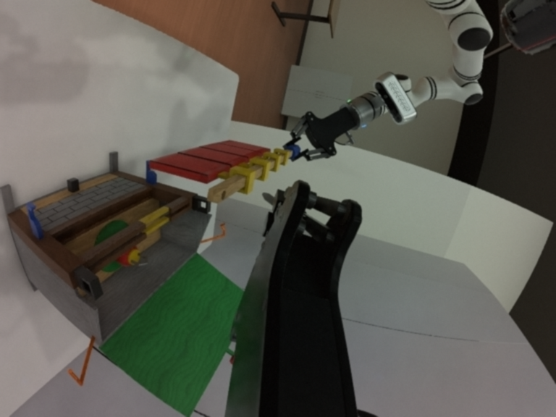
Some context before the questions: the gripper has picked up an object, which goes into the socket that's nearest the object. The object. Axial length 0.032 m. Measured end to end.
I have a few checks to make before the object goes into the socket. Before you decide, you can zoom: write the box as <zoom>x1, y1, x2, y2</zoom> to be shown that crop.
<zoom>190, 150, 290, 250</zoom>
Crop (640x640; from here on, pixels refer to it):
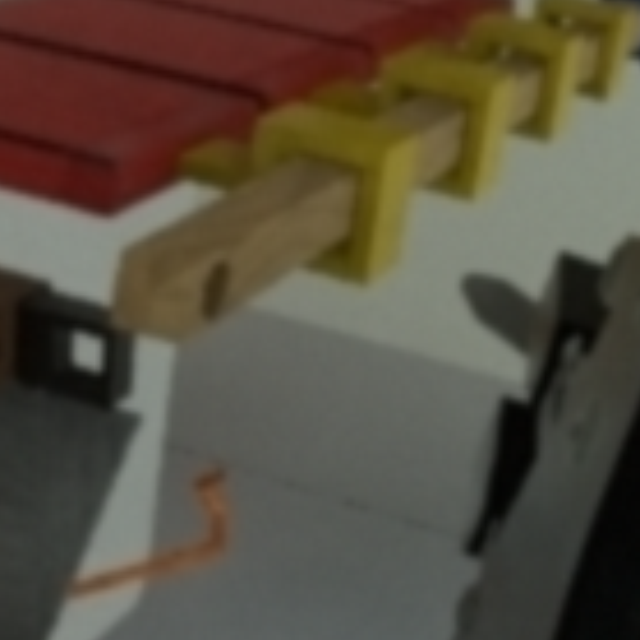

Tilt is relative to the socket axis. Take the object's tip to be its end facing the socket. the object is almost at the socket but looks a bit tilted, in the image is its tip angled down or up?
its tip is angled up.

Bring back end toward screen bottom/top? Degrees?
Toward screen top, 19°

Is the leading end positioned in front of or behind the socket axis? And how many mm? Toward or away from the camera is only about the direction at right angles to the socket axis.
1.2 mm behind

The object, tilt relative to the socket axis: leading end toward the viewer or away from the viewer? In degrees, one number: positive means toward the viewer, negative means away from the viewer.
-18

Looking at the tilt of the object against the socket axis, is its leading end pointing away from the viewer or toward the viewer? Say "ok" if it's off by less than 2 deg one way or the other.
Away
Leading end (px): (464, 280)
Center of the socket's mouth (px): (215, 289)
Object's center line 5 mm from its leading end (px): (498, 305)
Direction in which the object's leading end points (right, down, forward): [-0.72, -0.54, 0.43]
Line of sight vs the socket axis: 67 deg
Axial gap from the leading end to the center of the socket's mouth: 26.8 mm
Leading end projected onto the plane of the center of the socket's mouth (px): (238, 220)
